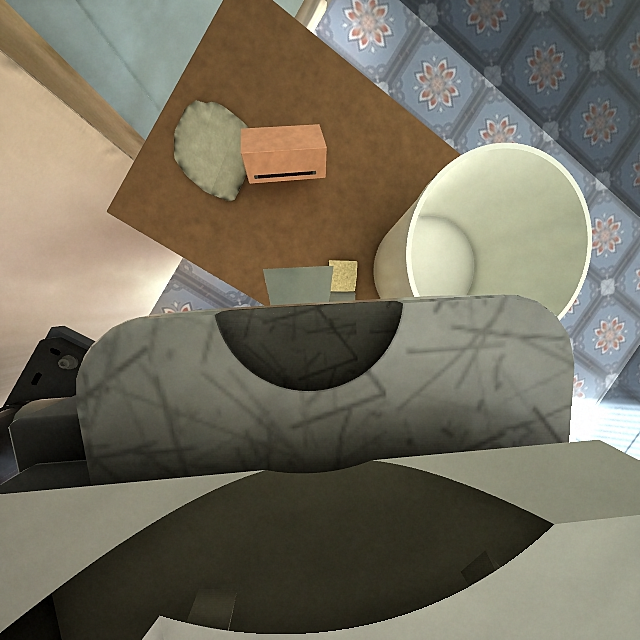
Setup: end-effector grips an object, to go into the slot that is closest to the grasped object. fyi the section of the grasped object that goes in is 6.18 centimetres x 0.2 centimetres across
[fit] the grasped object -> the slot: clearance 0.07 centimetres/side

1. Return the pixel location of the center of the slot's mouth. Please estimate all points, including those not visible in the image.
(285, 174)
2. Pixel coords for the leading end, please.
(298, 267)
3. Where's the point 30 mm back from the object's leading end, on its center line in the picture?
(299, 295)
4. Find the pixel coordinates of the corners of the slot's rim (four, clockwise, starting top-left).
(257, 175), (312, 171), (312, 174), (258, 178)
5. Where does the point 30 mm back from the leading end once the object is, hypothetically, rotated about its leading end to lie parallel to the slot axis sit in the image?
(302, 296)
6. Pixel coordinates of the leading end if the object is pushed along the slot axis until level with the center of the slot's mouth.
(285, 175)
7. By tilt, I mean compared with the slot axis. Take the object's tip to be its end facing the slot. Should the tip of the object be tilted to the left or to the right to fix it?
The tip should be tilted to the left.
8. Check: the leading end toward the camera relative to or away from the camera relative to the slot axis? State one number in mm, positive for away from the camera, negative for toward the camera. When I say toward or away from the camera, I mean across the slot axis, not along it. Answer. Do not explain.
1
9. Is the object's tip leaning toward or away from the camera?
It's leaning away from the camera.
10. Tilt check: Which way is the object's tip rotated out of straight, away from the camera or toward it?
The tip is rotated 4° away from the camera.
